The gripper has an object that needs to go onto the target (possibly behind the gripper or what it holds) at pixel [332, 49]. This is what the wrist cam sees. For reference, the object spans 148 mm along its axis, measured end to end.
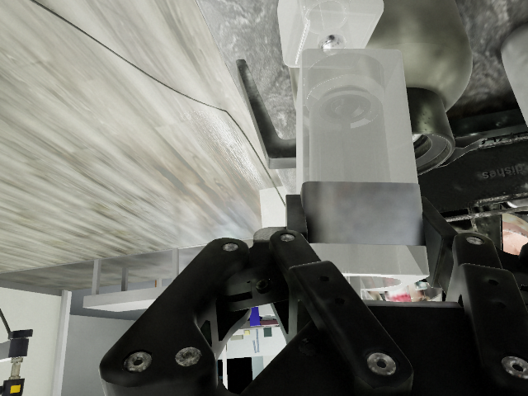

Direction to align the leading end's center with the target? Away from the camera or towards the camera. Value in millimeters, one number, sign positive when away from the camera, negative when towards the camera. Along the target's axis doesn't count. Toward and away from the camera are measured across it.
+4.1

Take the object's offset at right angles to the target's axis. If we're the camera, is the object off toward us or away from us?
toward us

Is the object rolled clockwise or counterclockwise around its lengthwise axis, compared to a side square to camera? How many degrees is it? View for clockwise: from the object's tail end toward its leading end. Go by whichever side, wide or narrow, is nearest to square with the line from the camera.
clockwise, 12°

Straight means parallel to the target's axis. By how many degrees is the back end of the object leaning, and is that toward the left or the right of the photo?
6°, toward the left.

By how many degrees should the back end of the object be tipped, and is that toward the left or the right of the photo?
6°, toward the right.

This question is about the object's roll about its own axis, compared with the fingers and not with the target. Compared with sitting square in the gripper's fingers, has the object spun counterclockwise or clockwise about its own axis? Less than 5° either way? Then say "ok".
ok
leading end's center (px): (343, 80)
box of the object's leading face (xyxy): [295, 47, 403, 106]
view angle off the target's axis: 49°
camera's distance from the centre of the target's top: 23.1 cm
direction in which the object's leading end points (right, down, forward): [0.03, -0.93, 0.36]
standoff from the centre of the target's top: 25.1 mm
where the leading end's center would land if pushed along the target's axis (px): (336, 43)
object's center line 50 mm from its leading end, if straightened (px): (359, 165)
